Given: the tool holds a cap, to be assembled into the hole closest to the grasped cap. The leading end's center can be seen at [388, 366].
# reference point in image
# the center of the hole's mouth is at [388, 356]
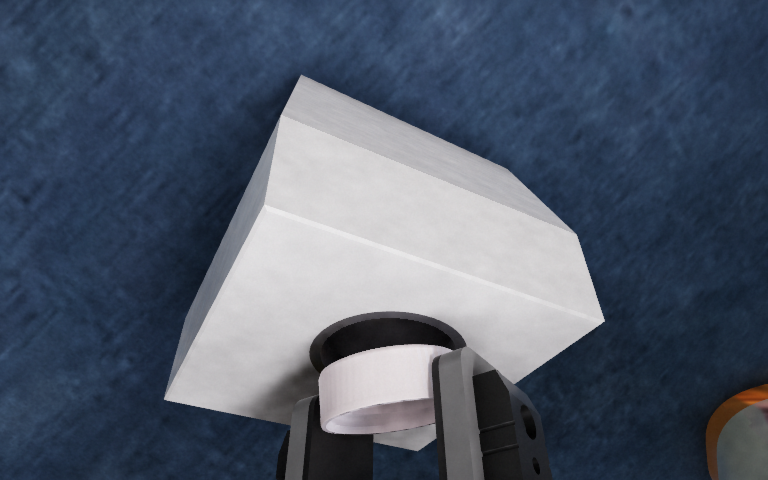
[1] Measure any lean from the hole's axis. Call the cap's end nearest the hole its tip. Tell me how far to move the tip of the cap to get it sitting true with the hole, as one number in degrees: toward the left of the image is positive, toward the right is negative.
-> -7°
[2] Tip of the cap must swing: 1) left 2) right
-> 2
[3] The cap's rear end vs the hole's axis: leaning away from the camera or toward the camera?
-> Away
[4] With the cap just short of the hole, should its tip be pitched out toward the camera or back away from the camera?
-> Back away from the camera
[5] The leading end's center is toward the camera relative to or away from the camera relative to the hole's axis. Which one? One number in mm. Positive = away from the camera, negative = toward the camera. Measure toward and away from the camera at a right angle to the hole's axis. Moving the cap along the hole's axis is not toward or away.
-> -7.0
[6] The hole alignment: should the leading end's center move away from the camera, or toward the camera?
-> Away
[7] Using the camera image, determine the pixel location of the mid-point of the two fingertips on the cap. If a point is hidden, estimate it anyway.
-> [399, 415]
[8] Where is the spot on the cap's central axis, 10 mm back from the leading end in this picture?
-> [395, 411]
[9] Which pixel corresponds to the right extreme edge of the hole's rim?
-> [456, 355]
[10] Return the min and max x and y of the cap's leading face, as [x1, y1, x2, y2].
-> [318, 342, 458, 386]
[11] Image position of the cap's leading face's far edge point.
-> [387, 384]
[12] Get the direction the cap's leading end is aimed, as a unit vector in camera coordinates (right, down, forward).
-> [-0.14, -0.87, 0.48]
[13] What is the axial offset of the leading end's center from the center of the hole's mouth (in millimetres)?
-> 6.6
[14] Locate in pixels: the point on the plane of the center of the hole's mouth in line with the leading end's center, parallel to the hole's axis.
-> [388, 341]
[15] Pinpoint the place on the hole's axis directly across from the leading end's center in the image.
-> [388, 381]
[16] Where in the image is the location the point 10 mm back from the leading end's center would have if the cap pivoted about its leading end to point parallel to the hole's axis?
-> [389, 408]
